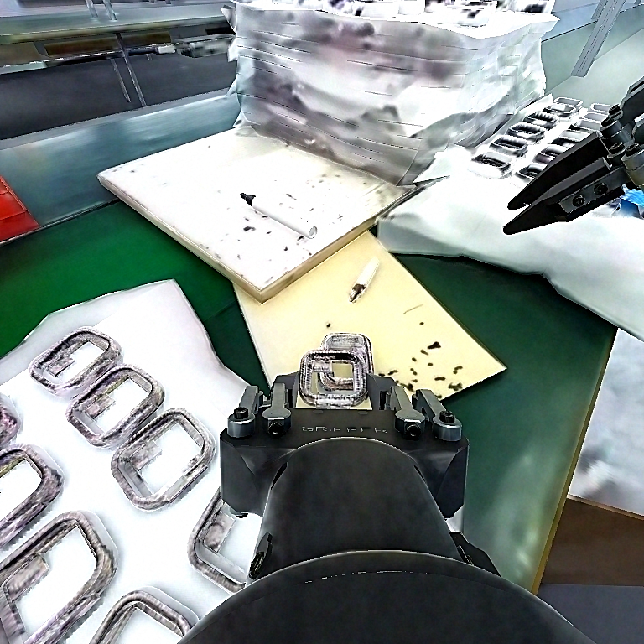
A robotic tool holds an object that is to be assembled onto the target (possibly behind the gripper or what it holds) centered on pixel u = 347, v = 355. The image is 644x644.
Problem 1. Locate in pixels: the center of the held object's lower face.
(332, 380)
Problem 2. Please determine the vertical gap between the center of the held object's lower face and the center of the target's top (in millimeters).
1
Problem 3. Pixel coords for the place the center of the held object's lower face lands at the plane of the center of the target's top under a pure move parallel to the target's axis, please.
(332, 381)
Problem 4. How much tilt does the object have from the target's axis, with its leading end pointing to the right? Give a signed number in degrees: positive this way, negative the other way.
0
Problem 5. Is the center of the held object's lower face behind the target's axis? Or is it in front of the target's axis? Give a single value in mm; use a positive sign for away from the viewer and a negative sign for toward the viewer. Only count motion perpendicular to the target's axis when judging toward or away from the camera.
-25
